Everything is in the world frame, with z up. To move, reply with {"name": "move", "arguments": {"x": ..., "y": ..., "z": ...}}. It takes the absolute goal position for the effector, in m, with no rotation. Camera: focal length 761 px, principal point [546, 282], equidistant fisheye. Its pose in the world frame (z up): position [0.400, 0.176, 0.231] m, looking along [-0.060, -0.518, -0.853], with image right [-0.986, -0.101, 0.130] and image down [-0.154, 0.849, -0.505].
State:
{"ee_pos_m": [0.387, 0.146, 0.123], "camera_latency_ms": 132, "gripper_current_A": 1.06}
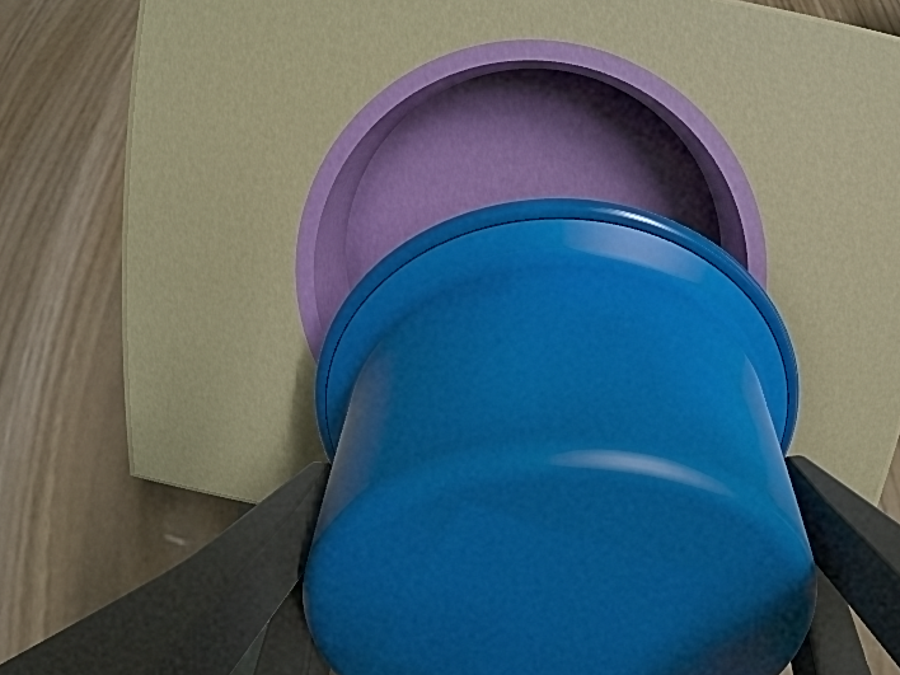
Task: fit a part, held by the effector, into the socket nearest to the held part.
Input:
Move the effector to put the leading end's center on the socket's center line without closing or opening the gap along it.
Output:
{"name": "move", "arguments": {"x": 0.395, "y": 0.133, "z": 0.135}}

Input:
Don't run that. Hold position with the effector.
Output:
{"name": "move", "arguments": {"x": 0.387, "y": 0.146, "z": 0.123}}
